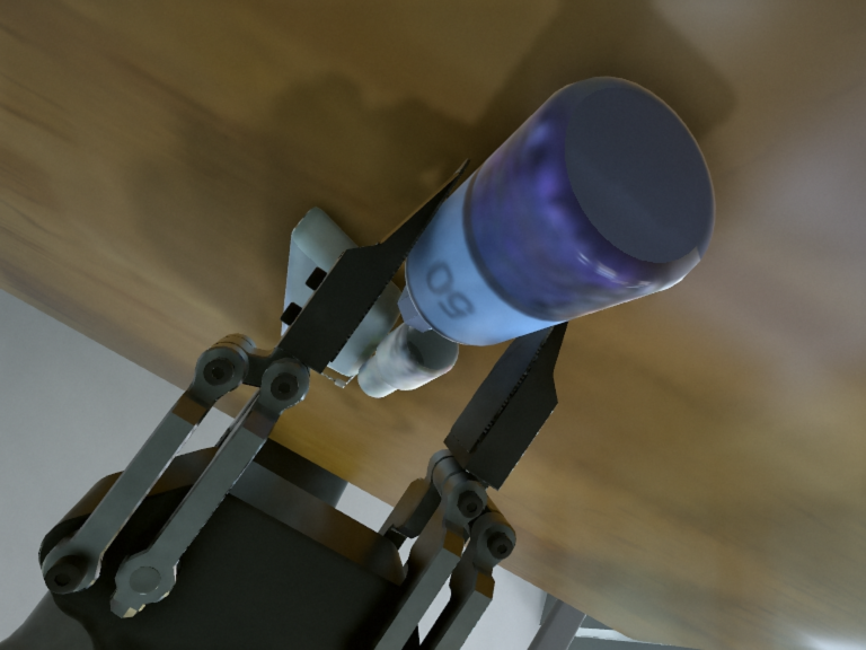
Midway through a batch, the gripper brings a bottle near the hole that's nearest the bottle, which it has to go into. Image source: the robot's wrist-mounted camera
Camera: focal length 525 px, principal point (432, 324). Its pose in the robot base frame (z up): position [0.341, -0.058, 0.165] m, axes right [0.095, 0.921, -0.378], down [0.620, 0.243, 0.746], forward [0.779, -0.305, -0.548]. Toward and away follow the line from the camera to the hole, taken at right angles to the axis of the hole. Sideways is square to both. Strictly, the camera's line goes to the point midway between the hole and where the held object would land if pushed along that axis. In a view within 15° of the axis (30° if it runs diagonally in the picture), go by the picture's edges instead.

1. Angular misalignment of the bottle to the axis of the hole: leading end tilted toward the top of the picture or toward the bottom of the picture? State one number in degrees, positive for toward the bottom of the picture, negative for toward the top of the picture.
-4

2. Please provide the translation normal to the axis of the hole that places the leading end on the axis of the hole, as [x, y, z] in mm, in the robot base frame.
[6.1, 7.9, 6.2]

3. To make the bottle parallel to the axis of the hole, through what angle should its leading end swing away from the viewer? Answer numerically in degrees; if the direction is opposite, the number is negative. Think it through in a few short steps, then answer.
Leading end at (422, 306)
50 mm back along its center line: (498, 260)
If it were straight, that would be at (514, 234)
The difference has a component of 25.1 px toward the viewer
At about 2.8 px/mm, that's 25.1 / 2.8 = 9.0 mm
Its rear end leans asin(9.0 / 50) = 10° that way, so its leading end points away from the viewer
Final answer: -10

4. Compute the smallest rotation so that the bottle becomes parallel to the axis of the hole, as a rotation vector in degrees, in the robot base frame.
[-7, -9, -1]
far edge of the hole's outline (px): (450, 328)
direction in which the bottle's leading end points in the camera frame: [-0.39, 0.19, 0.90]
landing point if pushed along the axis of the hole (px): (415, 311)
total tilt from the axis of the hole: 11°
